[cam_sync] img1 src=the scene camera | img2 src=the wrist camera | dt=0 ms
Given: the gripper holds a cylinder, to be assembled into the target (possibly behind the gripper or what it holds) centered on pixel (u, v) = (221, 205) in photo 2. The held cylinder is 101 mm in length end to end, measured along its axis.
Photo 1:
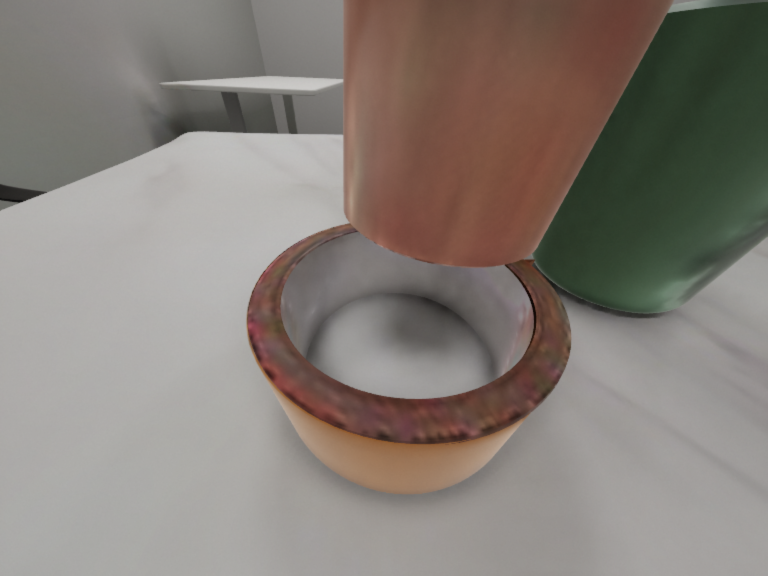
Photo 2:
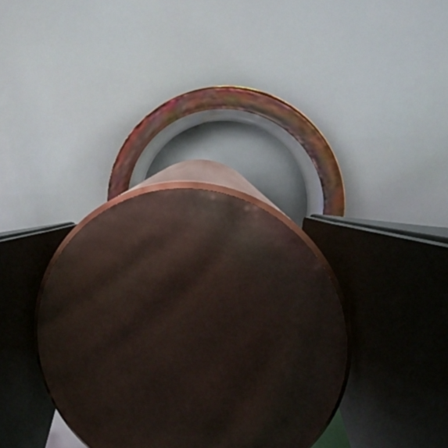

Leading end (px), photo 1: (438, 215)
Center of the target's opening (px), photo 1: (406, 284)
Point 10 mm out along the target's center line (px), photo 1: (409, 258)
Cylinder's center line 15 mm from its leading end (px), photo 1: (456, 141)
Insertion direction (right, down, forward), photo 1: [-0.03, 0.76, 0.65]
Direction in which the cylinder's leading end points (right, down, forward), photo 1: [-0.10, 0.76, 0.64]
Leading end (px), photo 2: (198, 221)
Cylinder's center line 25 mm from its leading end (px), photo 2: (196, 235)
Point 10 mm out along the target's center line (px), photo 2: (222, 207)
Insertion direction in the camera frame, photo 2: [0.15, 0.02, 0.99]
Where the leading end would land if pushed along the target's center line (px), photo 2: (201, 215)
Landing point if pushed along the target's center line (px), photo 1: (422, 301)
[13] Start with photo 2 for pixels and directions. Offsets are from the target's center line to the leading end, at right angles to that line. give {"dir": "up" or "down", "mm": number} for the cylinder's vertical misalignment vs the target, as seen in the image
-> {"dir": "down", "mm": 4.1}
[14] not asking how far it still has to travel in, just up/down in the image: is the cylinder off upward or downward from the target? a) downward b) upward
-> a
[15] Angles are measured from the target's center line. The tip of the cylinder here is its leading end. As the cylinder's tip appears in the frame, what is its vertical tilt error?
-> Tip tilted up
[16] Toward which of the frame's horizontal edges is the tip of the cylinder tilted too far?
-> Toward the top edge
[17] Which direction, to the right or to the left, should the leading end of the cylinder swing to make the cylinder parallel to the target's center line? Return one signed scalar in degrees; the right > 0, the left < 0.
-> 1
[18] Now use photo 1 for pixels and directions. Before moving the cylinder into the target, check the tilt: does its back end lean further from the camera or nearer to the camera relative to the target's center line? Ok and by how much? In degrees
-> 1° further
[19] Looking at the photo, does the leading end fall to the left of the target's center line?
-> No
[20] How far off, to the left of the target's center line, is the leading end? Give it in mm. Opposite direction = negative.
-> -5.6
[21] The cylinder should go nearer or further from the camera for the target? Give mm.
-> Further, 7.0 mm.
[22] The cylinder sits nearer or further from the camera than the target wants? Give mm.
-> Nearer, 7.0 mm.
